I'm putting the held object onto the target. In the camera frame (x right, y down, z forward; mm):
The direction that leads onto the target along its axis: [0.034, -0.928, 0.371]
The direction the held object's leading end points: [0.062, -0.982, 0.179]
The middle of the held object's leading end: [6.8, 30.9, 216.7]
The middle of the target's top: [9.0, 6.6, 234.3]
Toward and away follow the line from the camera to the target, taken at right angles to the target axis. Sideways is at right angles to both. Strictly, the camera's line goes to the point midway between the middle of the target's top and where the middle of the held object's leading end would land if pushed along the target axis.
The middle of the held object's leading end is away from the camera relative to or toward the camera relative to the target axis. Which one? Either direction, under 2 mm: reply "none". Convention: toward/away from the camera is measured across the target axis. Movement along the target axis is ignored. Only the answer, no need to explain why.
toward
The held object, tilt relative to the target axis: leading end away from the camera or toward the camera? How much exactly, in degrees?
toward, 11 deg
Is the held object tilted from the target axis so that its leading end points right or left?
right
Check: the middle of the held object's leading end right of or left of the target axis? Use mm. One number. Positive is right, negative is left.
-1
